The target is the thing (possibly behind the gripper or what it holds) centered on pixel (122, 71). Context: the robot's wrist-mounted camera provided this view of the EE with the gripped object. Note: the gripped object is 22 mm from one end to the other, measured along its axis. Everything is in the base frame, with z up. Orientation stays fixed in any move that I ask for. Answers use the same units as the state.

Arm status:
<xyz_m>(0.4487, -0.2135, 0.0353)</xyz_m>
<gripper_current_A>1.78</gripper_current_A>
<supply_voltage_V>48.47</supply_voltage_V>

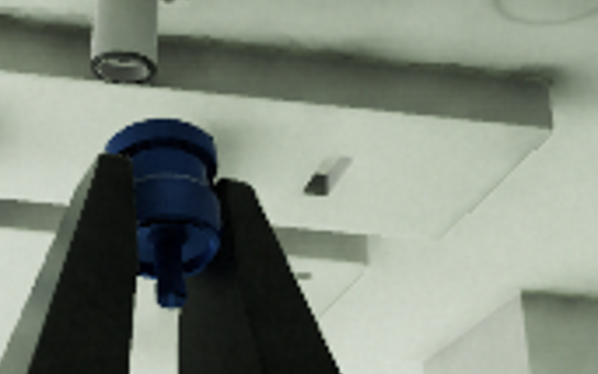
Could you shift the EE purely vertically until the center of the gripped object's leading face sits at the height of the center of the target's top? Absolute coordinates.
(0.4487, -0.2135, 0.0284)
